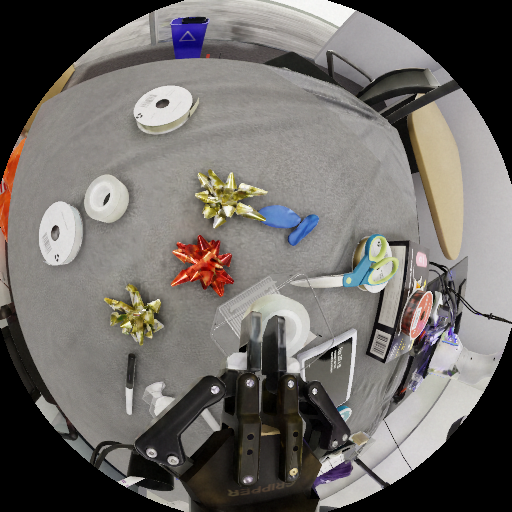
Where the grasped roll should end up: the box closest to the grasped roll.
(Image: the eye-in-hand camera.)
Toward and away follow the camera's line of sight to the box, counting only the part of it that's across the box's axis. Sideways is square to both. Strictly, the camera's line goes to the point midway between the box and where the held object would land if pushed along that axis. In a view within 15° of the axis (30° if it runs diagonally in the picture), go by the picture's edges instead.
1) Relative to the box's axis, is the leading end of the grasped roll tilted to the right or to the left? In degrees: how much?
Left, 2 degrees
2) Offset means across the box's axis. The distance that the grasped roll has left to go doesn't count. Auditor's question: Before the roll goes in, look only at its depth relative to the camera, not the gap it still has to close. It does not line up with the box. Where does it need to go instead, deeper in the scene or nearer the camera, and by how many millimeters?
Deeper in the scene, 25.2 mm
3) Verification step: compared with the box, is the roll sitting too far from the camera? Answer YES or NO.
NO
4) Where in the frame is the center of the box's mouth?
(283, 342)
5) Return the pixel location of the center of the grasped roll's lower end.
(271, 324)
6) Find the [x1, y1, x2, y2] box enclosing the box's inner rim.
[210, 272, 335, 394]
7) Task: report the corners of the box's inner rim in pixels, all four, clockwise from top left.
(210, 333), (303, 272), (335, 343), (263, 394)
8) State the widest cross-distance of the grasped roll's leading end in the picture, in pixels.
61 px
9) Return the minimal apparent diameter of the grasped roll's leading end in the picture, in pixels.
53 px
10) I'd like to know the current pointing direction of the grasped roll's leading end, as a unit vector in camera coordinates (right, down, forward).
[-0.29, 0.02, 0.96]
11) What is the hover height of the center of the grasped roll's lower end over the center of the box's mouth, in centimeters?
0.25 cm
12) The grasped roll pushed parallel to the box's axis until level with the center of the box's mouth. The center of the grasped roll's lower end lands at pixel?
(270, 323)
